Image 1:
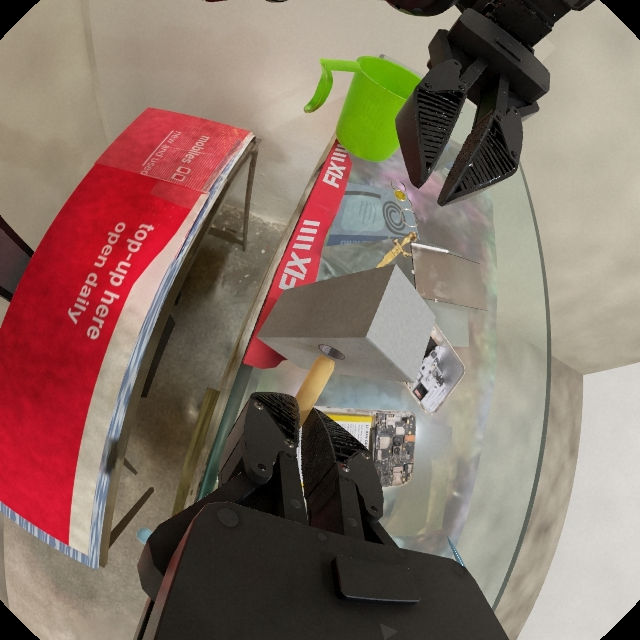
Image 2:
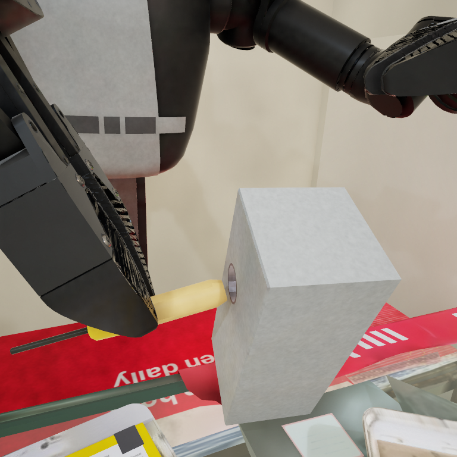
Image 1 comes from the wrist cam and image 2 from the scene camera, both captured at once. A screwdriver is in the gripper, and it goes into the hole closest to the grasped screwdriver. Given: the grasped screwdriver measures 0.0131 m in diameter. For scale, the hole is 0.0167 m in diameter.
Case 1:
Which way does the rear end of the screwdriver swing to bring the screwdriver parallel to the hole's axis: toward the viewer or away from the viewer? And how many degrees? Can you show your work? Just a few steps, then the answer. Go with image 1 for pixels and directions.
If it were straight, the screwdriver would be seen about 73° from end-on
It's seen about 87° from end-on
Its rear end leans 87 - 73 = 14° away from the viewer, so its leading end points toward the viewer
Final answer: 14 deg toward
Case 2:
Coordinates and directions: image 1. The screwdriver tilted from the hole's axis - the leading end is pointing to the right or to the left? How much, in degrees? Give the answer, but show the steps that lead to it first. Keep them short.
Leading end at [328, 358]
30 mm back along its center line: [305, 399]
If it were straight, that would be at [307, 400]
The difference has a component of 2.4 px to the left
At about 1.62 px/mm, that's 2.4 / 1.62 = 1.5 mm
Its rear end leans asin(1.5 / 30) = 3° that way, so its leading end points to the right
Final answer: 3 deg right
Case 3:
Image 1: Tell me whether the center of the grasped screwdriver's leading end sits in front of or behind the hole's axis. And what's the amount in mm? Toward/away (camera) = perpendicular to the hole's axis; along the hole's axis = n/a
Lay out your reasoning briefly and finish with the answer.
Image 1: leading end at [328, 358], hole at [331, 352]
Image 2: leading end at [224, 290], hole at [232, 283]
Let g be the gap along the axis, d the offset away from image 1's camera, and s the offset to the right in image 1
s ≈ -0.3 mm
In image 1 it looks 4.5 mm out along the axis: 0.95 g + 0.31 d = 4.5
In image 2 it looks 2.8 mm across the axis (down is positive): 0.97 d + 0.26 s = 2.8
Solving: g = 3.8 mm, d = 3.0 mm
Final answer: 3.0 mm behind
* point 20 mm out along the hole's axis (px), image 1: [318, 380]
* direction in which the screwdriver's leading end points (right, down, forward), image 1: [0.48, -0.87, 0.15]
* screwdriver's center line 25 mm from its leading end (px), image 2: [171, 305]
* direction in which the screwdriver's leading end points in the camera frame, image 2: [0.96, -0.26, 0.13]
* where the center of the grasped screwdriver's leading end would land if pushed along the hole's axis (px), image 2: [232, 289]
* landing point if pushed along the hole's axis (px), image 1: [330, 353]
